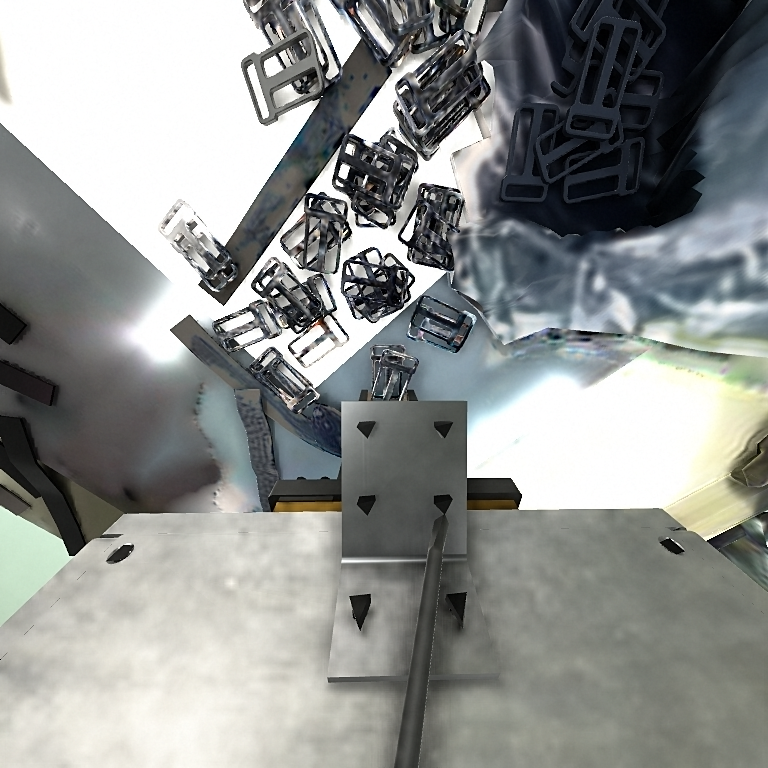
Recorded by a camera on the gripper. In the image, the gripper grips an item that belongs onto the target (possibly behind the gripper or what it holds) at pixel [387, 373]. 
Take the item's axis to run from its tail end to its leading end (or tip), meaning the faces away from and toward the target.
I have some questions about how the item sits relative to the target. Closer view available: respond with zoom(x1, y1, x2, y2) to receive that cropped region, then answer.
zoom(340, 300, 460, 420)
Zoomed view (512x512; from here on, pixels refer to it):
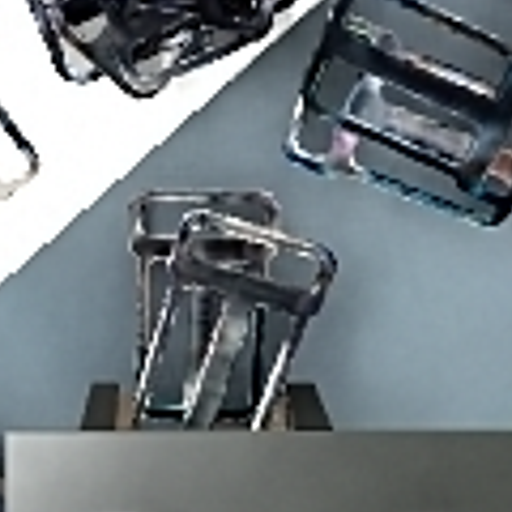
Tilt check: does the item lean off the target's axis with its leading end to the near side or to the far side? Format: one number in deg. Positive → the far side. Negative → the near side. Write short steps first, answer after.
Leading end at (223,346)
10 mm back along its center line: (227,373)
If it were straight, that would be at (227,371)
The difference has a component of 1.8 px to the far side
At about 7.13 px/mm, that's 1.8 / 7.13 = 0.3 mm
Its tail end leans asin(0.3 / 10) = 2° that way, so its leading end points to the near side
So: -2
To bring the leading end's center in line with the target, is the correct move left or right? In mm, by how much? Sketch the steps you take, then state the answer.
Leading end at (223,346), target at (201,312)
Gap along the axis ≈ 10.4 mm
Pushed straight on, it lands at (219,324)
Its miss has a component of 16.1 px right
Scale that way ≈ 6.71 px/mm
Offset = 16.1 / 6.71 = 2.4 mm
So: 2.4 mm left
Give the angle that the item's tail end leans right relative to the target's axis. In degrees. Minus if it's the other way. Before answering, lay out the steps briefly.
Leading end at (223,346)
10 mm back along its center line: (227,373)
If it were straight, that would be at (227,371)
The difference has a component of 0.5 px left
At about 7.61 px/mm, that's 0.5 / 7.61 = 0.1 mm
Its tail end leans asin(0.1 / 10) = 1° that way, so its leading end points right
So: -1
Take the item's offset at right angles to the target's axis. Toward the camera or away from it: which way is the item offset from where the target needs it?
Away
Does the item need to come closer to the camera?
Yes.
